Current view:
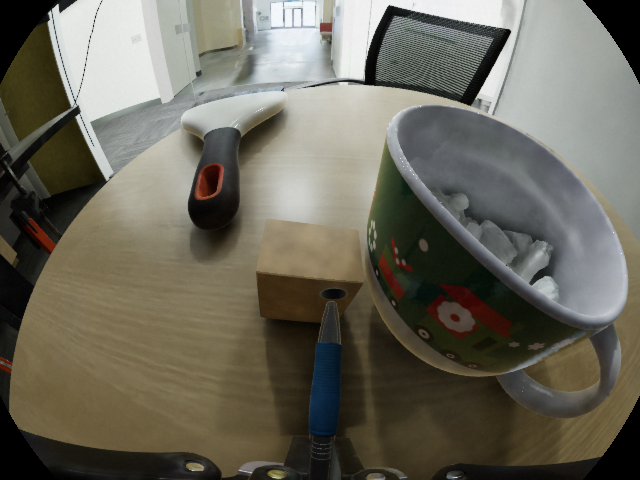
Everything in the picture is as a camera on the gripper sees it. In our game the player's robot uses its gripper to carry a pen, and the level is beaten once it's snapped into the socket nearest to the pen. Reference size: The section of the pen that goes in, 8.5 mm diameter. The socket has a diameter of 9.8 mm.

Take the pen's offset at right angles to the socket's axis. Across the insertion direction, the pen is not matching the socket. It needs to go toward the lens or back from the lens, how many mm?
Toward the lens, 3.9 mm.
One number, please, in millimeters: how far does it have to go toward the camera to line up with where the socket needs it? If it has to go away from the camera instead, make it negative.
+3.9 mm
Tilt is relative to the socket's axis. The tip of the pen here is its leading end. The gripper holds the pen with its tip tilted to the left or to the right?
The tip is tilted to the right.
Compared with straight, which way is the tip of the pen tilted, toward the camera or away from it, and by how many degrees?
Toward the camera, 11°
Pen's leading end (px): (331, 302)
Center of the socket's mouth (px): (333, 294)
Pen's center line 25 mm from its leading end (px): (327, 363)
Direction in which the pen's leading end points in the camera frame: [0.08, -0.88, 0.47]
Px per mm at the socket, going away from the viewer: 1.1
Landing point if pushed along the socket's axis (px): (331, 298)
